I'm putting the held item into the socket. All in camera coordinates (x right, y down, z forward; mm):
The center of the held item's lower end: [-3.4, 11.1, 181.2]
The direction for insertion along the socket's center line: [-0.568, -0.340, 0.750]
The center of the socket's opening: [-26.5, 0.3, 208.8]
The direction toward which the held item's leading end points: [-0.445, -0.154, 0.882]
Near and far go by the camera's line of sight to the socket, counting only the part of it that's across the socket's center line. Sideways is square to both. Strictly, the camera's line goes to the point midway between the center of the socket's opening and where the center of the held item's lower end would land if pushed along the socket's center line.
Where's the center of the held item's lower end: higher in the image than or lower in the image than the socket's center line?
Higher
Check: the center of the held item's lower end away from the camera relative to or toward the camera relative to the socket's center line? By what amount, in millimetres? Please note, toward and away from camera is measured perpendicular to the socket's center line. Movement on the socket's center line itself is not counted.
0.5 mm away
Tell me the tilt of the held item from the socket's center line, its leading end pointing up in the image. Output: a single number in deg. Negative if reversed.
-4
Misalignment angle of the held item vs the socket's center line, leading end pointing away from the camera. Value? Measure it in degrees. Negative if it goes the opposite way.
14
